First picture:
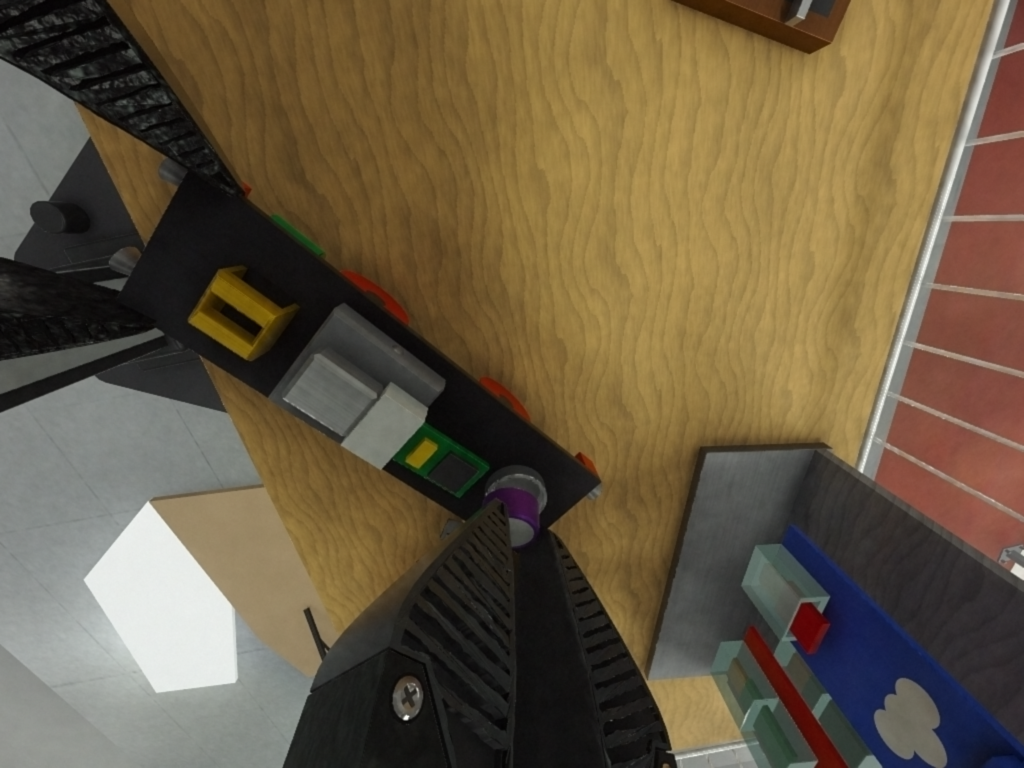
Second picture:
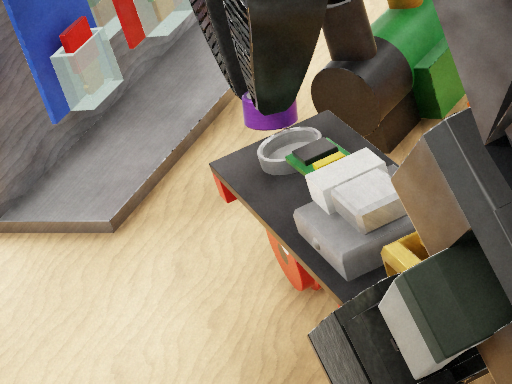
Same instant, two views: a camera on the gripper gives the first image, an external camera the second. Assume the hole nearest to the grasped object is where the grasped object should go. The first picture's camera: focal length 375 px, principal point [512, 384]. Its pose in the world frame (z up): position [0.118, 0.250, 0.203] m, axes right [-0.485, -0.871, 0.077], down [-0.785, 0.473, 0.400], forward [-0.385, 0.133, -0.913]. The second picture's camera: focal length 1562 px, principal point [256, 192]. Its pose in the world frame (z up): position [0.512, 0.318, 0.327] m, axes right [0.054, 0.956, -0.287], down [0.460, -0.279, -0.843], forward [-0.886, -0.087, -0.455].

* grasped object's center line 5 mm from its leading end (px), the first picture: [510, 518]

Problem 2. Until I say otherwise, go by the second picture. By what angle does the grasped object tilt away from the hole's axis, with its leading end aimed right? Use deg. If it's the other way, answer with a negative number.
-12.3
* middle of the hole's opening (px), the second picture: [289, 143]
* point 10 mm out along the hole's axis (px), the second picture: [280, 118]
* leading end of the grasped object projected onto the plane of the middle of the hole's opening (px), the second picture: [283, 160]
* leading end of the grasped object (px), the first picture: [510, 504]
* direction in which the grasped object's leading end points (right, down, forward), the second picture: [0.09, 0.93, 0.35]

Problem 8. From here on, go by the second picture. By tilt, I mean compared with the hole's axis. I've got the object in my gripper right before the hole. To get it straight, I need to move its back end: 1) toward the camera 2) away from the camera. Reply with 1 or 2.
1

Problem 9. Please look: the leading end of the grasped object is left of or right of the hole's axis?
left
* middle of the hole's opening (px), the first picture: [516, 500]

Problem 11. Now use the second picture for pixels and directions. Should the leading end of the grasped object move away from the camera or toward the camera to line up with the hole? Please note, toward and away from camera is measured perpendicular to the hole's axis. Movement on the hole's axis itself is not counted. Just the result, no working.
away

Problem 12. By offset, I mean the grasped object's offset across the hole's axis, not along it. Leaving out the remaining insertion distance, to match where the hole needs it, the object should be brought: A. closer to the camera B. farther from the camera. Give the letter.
B
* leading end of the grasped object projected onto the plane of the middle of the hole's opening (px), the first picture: [507, 475]
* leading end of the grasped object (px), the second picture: [271, 122]
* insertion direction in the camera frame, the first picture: [-0.08, -0.40, 0.91]
